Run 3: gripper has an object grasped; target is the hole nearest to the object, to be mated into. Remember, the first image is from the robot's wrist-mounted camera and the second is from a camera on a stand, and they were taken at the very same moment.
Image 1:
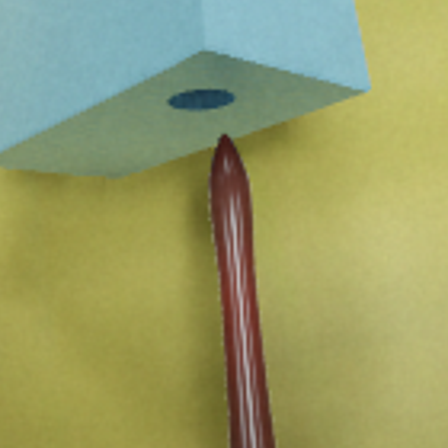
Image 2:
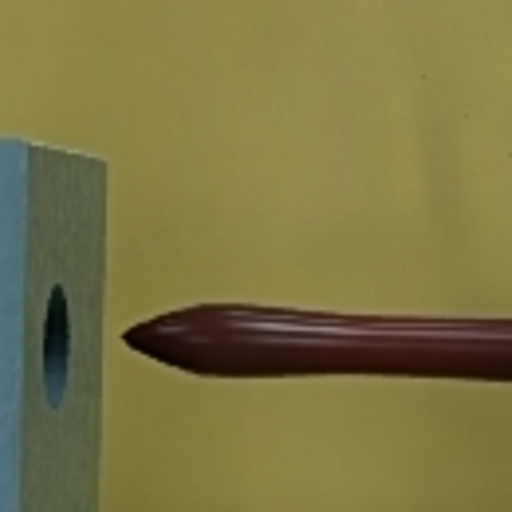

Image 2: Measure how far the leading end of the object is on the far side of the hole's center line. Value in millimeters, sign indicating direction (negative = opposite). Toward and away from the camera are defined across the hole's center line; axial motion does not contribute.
+3
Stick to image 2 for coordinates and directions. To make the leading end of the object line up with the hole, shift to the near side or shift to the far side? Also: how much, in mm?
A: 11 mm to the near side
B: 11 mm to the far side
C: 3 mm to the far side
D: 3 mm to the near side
D
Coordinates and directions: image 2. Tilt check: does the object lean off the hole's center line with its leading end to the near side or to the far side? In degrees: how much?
Near side, 1.8 degrees
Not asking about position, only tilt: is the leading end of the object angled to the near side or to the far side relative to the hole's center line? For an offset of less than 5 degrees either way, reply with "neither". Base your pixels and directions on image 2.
neither
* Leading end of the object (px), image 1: x=224, y=132
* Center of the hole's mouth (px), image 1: x=201, y=100
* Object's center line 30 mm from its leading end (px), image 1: x=248, y=397
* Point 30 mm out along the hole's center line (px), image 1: x=216, y=356
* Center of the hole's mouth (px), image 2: x=56, y=346
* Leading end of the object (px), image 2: x=119, y=336
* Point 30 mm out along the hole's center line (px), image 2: x=453, y=358
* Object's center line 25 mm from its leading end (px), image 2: x=447, y=348
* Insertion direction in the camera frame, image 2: [-0.99, -0.03, 0.17]
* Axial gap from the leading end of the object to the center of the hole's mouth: 4 mm
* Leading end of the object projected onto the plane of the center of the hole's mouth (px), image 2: x=65, y=335
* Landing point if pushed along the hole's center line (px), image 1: x=222, y=102
